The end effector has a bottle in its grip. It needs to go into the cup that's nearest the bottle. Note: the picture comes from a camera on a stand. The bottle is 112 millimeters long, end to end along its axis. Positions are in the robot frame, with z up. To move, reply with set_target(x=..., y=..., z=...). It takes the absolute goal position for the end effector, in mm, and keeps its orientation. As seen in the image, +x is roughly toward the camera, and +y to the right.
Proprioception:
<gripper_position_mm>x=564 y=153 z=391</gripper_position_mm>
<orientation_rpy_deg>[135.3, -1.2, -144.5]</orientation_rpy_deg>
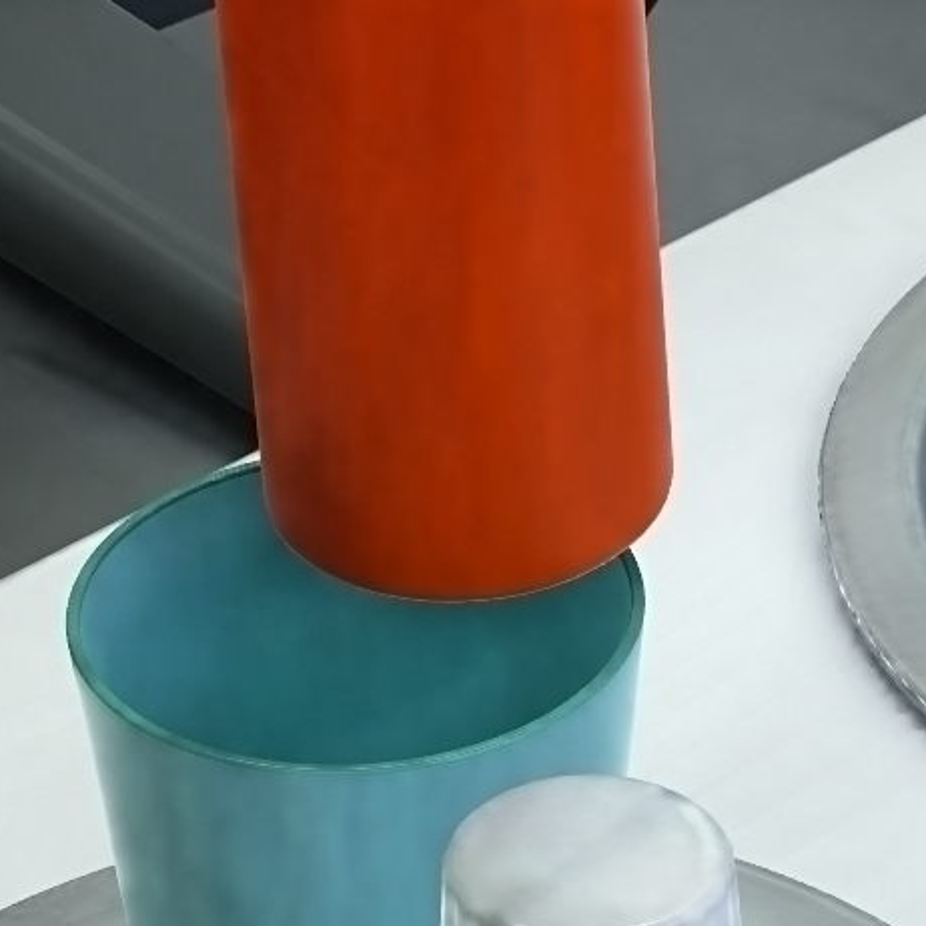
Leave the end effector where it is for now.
set_target(x=564, y=153, z=391)

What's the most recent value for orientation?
[135.3, -1.2, -144.5]
